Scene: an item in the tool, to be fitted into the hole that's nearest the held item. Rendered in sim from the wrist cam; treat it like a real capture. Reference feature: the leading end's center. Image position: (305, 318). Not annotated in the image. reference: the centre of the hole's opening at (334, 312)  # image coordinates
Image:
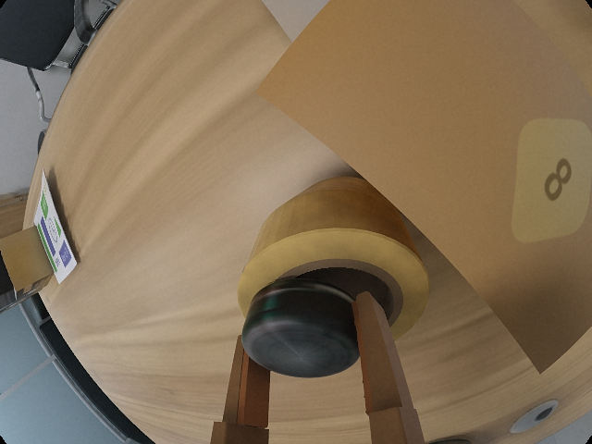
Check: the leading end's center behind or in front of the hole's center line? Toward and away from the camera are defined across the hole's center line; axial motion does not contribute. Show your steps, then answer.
Leading end at (305, 318), hole at (334, 312)
Gap along the axis ≈ 1.7 mm
Pushed straight in, it lands at (305, 314)
Its miss has a component of 2.8 px away from the viewer
Scale that way ≈ 1.67 px/mm
Offset = 2.8 / 1.67 = 1.7 mm
Answer: behind
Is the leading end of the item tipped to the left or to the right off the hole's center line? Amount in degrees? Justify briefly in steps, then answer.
Leading end at (305, 318)
10 mm back along its center line: (302, 340)
If it were straight, that would be at (303, 340)
The difference has a component of 0.5 px to the left
At about 2.96 px/mm, that's 0.5 / 2.96 = 0.2 mm
Its back end leans asin(0.2 / 10) = 1° that way, so its leading end points to the right
Answer: right, 1°
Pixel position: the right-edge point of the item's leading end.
(361, 319)
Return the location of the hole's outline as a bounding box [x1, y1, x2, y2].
[274, 267, 393, 343]
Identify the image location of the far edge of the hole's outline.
(330, 343)
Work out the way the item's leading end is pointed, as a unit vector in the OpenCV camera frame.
[0.11, -0.50, 0.86]
